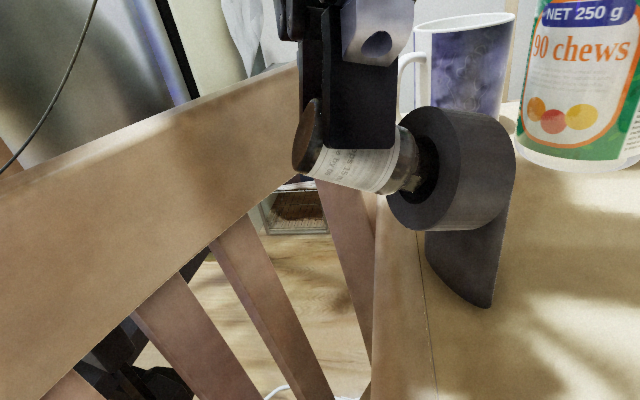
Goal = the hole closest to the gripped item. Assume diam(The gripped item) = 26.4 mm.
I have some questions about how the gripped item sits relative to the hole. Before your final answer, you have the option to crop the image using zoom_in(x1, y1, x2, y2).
zoom_in(250, 30, 500, 280)
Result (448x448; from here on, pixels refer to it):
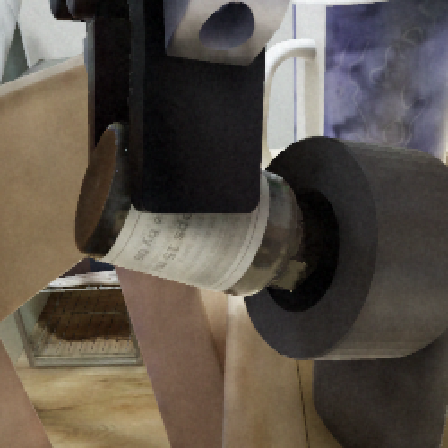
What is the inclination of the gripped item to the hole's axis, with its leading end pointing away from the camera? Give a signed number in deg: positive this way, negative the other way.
-2
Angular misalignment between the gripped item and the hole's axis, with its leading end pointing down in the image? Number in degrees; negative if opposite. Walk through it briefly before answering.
Leading end at (295, 249)
30 mm back along its center line: (170, 210)
If it were straight, that would be at (167, 242)
The difference has a component of 32.1 px up in the image
At about 5.14 px/mm, that's 32.1 / 5.14 = 6.2 mm
Its back end leans asin(6.2 / 30) = 12° that way, so its leading end points down in the image
Answer: +12
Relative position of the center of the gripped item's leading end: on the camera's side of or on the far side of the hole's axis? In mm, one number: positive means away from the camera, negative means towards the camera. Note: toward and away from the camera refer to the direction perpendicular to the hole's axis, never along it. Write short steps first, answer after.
Leading end at (295, 249), hole at (296, 249)
Gap along the axis ≈ 2.4 mm
Pushed straight in, it lands at (304, 249)
Its miss has a component of 8.9 px towards the camera
Scale that way ≈ 2.88 px/mm
Offset = 8.9 / 2.88 = 3.1 mm
Answer: -3.1
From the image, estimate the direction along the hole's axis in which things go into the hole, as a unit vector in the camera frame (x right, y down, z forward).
[0.94, 0.01, 0.35]
